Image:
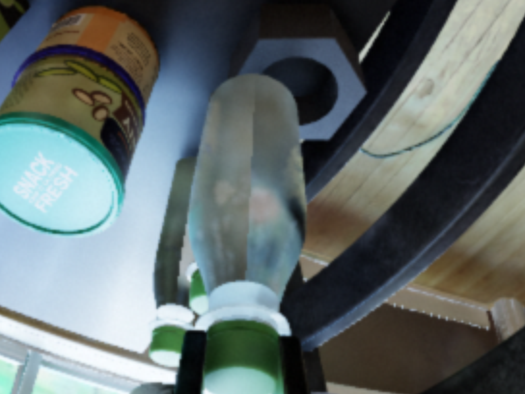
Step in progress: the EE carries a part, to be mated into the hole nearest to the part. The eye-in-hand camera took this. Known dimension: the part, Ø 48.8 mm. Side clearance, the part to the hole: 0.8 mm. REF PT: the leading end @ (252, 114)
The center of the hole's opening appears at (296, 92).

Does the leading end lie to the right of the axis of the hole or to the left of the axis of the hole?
left
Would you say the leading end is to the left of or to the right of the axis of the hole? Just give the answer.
left
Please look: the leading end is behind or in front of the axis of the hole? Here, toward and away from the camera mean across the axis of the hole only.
in front
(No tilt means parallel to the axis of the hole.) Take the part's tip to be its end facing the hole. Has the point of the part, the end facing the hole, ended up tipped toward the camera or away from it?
Away from it
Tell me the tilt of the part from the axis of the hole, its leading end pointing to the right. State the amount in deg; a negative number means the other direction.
-1
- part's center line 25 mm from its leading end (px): (251, 139)
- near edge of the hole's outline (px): (297, 56)
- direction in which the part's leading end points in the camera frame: [0.02, -0.53, 0.85]
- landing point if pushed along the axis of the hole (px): (254, 81)
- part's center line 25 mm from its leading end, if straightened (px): (250, 143)
